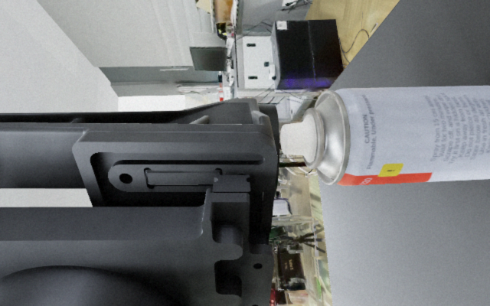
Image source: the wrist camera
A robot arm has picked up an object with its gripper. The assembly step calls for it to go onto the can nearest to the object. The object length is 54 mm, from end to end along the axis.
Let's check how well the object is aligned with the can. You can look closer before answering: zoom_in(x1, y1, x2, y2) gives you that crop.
zoom_in(180, 60, 340, 220)
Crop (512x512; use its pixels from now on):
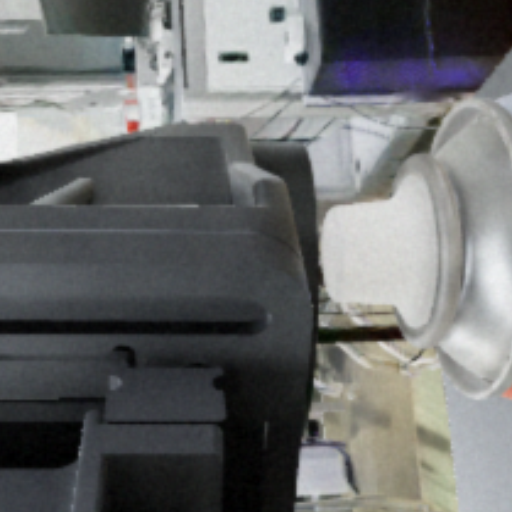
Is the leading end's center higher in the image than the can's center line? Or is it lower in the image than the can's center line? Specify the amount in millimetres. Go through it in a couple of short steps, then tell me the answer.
Leading end at (297, 292), can at (330, 255)
Gap along the axis ≈ 4.3 mm
Pushed straight on, it lands at (322, 291)
Its miss has a component of 36.4 px down in the image
Scale that way ≈ 5.81 px/mm
Offset = 36.4 / 5.81 = 6.3 mm
=> lower, 6.3 mm
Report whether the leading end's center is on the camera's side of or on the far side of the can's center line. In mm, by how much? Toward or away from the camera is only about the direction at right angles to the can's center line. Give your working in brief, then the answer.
Leading end at (297, 292), can at (330, 255)
Gap along the axis ≈ 4.3 mm
Pushed straight on, it lands at (322, 291)
Its miss has a component of 9.1 px away from the camera
Scale that way ≈ 1.2 px/mm
Offset = 9.1 / 1.2 = 7.6 mm
=> far side, 7.6 mm
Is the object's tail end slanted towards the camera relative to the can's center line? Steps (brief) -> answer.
If it were straight, the object would be seen about 80° from end-on
It's seen about 83° from end-on
Its tail end leans 83 - 80 = 3° away from the camera, so its leading end points towards the camera
=> no
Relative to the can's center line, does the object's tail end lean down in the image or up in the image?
up
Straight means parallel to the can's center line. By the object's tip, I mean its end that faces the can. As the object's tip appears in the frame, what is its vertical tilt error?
Tip tilted down
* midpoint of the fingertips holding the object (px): (203, 270)
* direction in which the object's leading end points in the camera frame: [1.00, 0.01, 0.02]
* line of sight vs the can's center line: 78°
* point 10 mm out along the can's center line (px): (270, 257)
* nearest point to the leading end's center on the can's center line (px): (304, 256)
